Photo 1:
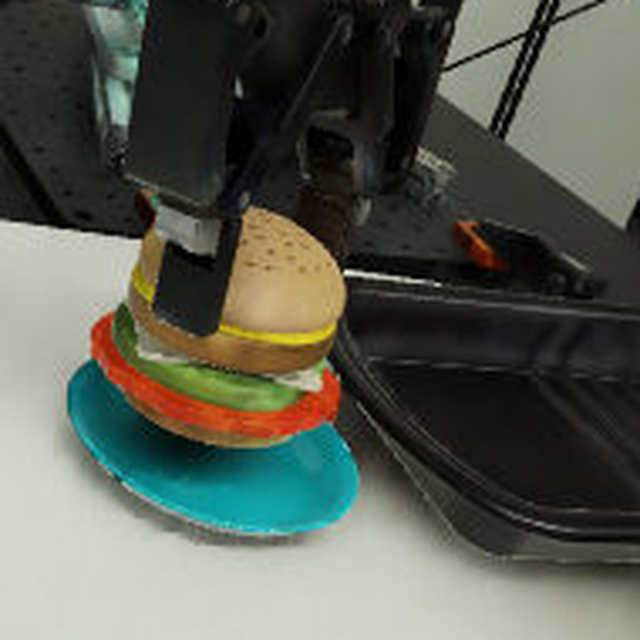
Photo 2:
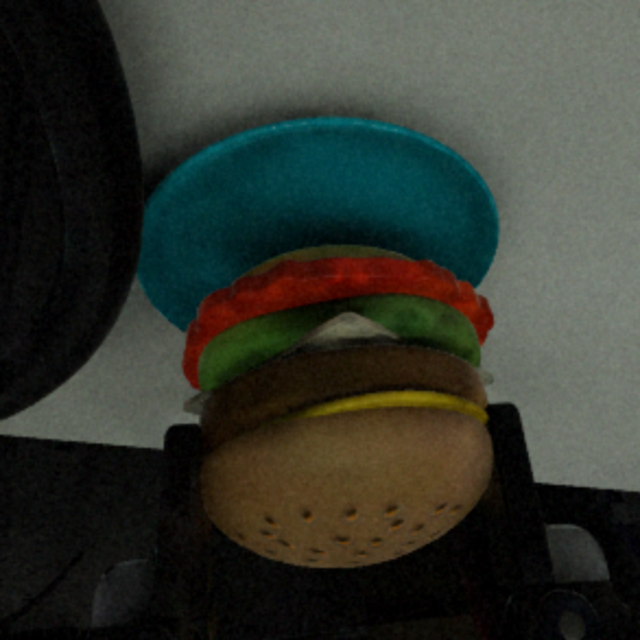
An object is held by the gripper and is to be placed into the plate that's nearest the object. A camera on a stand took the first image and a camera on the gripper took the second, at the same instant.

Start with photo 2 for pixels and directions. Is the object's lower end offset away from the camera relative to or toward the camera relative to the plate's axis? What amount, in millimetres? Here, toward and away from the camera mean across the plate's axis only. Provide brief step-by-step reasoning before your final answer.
Photo 2: leading end at (324, 308), plate at (322, 271)
Photo 1: leading end at (207, 399), plate at (213, 430)
Let g be the gap along the axis, d the offset away from photo 2's camera, and s the offset to the right in photo 2
s ≈ -0.9 mm
In photo 2 it looks 10.3 mm out along the axis: 0.78 g + 0.63 d = 10.3
In photo 1 it looks -5.3 mm across the axis (right is positive): -0.91 d - 0.42 s = -5.3
Solving: g = 8.2 mm, d = 6.2 mm
Answer: away, 6.2 mm
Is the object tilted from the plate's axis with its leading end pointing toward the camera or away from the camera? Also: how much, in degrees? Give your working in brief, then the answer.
Leading end at (324, 308)
50 mm back along its center line: (345, 489)
If it were straight, that would be at (347, 484)
The difference has a component of 5.4 px away from the camera
At about 1.31 px/mm, that's 5.4 / 1.31 = 4.1 mm
Its back end leans asin(4.1 / 50) = 5° that way, so its leading end points toward the camera
Answer: toward, 5 deg
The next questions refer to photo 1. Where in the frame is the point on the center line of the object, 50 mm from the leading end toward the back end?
(244, 262)
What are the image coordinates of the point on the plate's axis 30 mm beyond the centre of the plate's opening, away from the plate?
(241, 353)
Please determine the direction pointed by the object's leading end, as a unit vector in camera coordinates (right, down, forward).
[-0.22, 0.94, 0.27]
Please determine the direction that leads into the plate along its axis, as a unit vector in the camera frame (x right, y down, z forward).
[-0.27, 0.91, 0.33]
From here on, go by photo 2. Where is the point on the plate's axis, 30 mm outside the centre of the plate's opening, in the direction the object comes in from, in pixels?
(335, 364)
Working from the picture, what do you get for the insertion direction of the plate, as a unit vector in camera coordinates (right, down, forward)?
[-0.15, -0.81, 0.56]
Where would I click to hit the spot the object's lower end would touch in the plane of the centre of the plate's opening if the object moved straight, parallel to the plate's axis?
(321, 285)
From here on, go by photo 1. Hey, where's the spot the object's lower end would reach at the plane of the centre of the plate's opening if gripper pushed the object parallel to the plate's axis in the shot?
(200, 419)
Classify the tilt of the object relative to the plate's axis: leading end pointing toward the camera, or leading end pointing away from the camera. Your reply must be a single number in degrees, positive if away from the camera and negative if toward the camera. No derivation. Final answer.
-3
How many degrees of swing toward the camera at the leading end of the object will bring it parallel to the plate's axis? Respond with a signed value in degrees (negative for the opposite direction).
-3
